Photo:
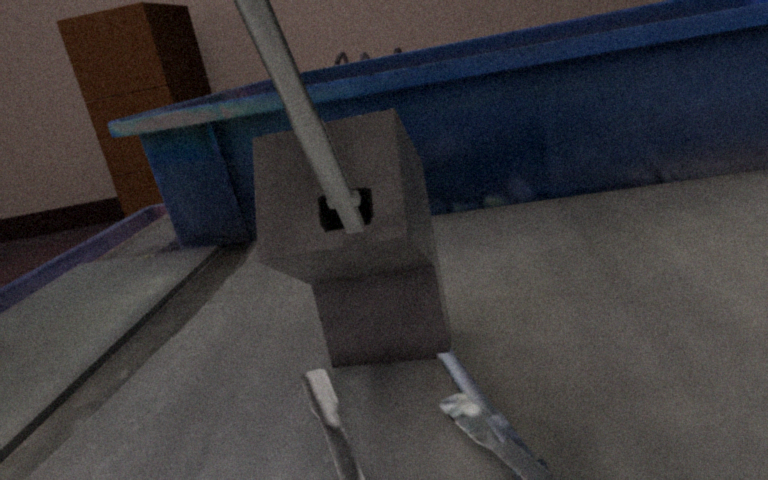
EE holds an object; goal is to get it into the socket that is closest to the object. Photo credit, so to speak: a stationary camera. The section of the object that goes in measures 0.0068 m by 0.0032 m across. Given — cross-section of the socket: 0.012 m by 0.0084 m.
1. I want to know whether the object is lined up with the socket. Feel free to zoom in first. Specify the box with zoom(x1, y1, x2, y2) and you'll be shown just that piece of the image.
zoom(240, 110, 430, 300)
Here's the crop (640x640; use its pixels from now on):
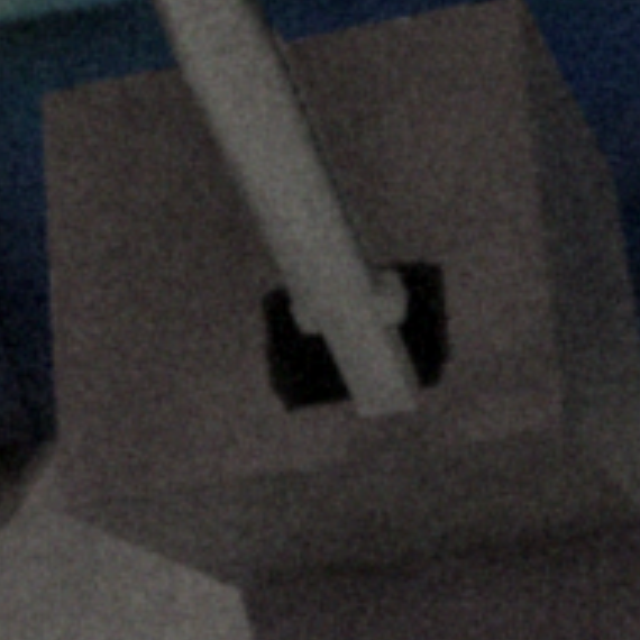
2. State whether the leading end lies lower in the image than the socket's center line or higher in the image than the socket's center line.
Lower
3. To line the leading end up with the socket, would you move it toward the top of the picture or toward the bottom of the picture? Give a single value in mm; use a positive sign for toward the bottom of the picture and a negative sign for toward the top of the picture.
-5.5
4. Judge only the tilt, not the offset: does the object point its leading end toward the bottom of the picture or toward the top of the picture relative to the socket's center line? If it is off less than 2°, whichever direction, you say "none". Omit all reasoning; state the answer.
Down
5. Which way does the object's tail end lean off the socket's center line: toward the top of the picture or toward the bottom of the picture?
Up
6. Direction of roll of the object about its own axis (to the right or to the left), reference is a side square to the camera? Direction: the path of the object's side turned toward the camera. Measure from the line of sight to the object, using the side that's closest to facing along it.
Left
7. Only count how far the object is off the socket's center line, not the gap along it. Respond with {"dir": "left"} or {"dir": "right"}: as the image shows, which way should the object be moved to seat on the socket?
{"dir": "left"}
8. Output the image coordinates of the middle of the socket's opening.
[355, 335]
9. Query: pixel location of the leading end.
[390, 398]
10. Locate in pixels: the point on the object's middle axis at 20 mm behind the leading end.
[298, 192]
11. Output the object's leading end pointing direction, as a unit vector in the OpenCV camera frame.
[0.24, 0.60, 0.77]
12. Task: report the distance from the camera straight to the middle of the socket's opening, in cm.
13.9 cm
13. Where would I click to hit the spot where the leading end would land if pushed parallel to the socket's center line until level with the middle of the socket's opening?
[402, 408]
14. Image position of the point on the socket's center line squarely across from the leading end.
[342, 323]
